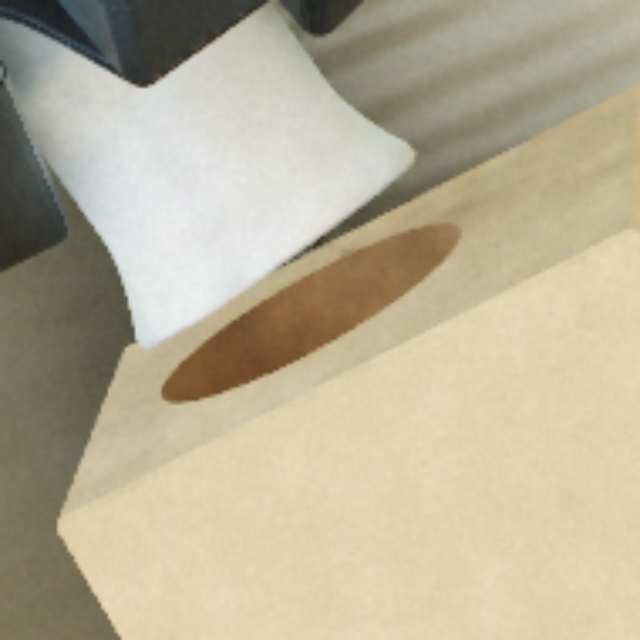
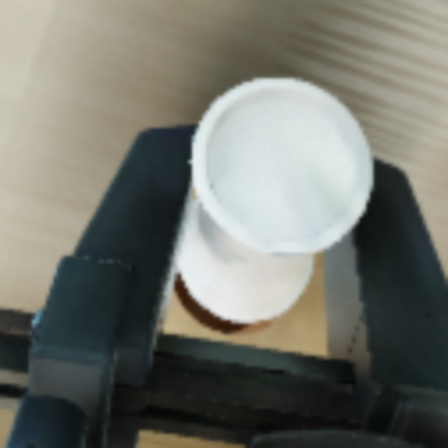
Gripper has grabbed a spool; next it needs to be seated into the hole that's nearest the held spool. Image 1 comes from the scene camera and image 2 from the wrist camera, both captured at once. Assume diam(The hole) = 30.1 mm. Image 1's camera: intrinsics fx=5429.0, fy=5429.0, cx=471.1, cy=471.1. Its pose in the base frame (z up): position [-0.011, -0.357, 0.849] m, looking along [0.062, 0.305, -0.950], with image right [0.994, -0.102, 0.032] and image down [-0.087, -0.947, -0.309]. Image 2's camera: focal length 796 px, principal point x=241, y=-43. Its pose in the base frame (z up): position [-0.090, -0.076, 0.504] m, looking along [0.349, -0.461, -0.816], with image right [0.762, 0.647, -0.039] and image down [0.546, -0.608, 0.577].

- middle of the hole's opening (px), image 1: x=310, y=312
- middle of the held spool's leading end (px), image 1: x=281, y=254
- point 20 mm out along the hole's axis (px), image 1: x=199, y=115
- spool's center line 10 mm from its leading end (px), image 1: x=215, y=161
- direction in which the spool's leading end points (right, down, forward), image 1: [0.58, 0.81, 0.10]
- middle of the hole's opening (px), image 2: x=237, y=259
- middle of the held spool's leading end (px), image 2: x=245, y=248
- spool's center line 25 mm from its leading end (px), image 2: x=260, y=211
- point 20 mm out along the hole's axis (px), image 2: x=253, y=250
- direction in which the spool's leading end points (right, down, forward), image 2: [-0.11, 0.57, 0.81]
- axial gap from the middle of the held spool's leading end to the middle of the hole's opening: 5.4 mm
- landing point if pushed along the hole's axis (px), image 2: x=241, y=250
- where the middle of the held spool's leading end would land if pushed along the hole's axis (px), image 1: x=311, y=306
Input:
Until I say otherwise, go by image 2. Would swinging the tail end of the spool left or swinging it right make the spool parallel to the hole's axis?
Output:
right
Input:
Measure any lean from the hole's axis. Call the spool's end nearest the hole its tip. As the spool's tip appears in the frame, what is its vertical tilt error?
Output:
Tip tilted down
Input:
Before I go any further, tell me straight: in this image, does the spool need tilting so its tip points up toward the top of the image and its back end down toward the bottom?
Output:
Yes
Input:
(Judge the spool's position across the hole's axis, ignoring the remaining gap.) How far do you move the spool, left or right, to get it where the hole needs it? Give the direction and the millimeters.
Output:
0.9 mm left
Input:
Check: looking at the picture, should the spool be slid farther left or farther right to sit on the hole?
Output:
Farther left
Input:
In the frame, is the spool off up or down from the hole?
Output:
up
